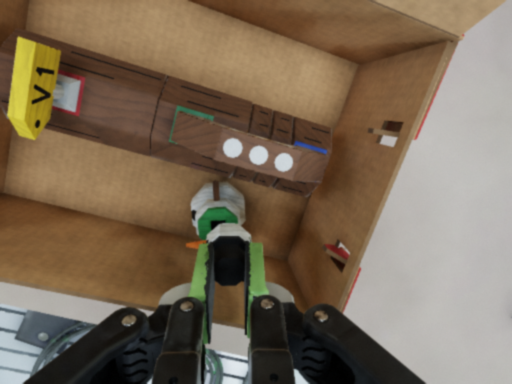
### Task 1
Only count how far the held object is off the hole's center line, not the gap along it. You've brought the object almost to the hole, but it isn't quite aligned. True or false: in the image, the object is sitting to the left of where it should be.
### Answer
False
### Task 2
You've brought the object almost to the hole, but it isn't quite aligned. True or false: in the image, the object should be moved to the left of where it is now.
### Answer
True
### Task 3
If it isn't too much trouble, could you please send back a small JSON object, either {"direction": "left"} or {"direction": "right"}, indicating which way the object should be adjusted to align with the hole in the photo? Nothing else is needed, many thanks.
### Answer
{"direction": "left"}
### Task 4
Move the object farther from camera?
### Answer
Yes
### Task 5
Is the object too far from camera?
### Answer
No
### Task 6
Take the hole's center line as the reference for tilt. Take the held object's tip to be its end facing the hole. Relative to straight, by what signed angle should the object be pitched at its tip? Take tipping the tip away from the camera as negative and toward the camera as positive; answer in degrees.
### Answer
-9°
